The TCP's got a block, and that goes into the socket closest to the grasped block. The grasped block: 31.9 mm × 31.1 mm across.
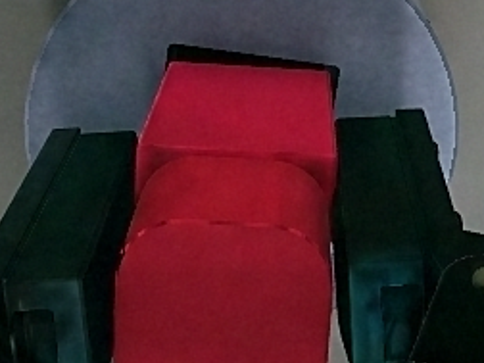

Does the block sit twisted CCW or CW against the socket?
It sits twisted 5° CCW.
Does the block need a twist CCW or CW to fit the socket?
It needs a 5° twist CW.
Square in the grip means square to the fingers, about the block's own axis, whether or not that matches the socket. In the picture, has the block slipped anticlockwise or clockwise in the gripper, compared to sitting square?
clockwise
